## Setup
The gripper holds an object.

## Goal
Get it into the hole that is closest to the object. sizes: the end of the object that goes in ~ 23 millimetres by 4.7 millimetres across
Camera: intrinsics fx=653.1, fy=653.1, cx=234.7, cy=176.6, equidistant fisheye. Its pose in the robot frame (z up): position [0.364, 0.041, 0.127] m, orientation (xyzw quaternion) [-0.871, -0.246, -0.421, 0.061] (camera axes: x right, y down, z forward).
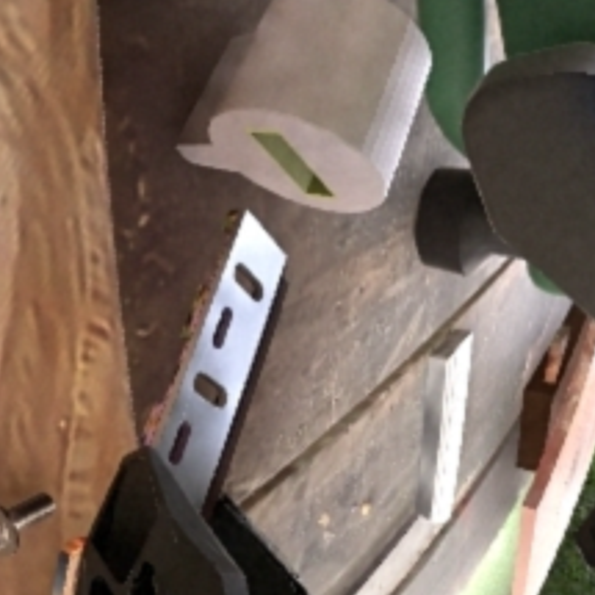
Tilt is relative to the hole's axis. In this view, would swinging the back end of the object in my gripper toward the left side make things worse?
No
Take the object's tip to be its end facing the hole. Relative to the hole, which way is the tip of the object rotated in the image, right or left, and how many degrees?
Left, 4 degrees
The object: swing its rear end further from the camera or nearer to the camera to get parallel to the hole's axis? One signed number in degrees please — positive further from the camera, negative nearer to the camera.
12
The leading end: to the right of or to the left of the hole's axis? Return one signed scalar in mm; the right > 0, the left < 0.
0.3
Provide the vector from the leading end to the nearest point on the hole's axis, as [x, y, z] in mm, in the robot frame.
[0.2, 0.0, -0.5]
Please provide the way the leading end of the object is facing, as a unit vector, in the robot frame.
[0.17, 0.97, -0.19]
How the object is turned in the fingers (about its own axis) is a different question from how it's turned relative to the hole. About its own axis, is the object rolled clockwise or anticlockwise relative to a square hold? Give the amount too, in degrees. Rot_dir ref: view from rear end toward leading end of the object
1° anticlockwise
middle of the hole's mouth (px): (294, 166)
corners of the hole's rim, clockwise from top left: (250, 132), (281, 134), (334, 196), (305, 193)
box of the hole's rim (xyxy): [250, 132, 334, 196]
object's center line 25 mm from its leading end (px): (229, 337)
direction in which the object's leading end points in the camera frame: [0.31, -0.78, 0.54]
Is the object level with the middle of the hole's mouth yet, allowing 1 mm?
no
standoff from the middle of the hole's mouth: 19.6 mm
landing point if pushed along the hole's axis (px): (295, 165)
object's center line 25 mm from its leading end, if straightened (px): (218, 339)
